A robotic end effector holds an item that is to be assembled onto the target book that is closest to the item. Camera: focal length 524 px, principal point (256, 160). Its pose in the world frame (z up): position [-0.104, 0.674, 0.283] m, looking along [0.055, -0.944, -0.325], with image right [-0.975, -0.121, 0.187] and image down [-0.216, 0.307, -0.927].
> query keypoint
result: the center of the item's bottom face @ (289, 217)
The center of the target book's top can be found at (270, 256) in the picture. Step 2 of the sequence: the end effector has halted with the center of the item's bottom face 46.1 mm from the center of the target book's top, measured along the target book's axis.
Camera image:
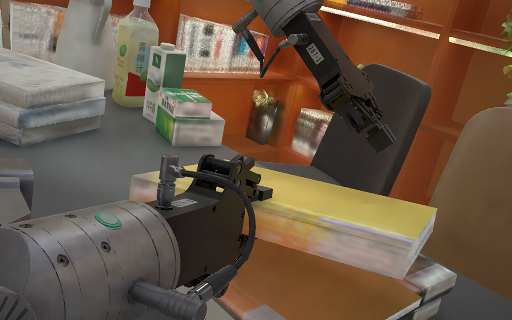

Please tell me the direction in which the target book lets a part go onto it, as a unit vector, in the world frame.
[0.00, 0.00, -1.00]
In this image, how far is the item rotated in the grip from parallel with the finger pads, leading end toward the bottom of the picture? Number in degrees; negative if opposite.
89.3
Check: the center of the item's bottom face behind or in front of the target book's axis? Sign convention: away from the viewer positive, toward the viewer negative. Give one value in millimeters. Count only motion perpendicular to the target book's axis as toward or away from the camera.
-12.3
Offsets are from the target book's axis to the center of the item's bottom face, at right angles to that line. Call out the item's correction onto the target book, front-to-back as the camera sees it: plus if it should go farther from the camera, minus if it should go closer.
+12.3 mm
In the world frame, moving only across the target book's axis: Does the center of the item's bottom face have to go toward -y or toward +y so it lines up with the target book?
-y
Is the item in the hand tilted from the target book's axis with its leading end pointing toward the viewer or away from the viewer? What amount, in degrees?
9.5° toward
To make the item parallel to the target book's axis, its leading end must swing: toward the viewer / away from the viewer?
Away
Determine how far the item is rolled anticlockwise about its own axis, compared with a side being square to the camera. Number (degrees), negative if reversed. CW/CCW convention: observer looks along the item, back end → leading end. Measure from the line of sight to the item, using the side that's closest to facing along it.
-19.7
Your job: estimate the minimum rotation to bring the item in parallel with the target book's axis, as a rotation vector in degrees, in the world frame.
[-10, -3, 0]
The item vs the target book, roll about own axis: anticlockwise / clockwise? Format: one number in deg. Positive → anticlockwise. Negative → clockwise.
18.8
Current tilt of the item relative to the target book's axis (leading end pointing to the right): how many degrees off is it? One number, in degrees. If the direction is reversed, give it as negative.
3.6
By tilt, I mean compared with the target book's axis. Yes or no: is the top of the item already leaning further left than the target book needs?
yes
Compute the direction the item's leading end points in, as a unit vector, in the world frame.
[-0.06, 0.17, -0.98]
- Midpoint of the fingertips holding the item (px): (256, 209)
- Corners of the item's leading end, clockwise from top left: (129, 201), (222, 179), (432, 231), (402, 281)
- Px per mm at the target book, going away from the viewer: 0.6
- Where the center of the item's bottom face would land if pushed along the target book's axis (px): (278, 265)
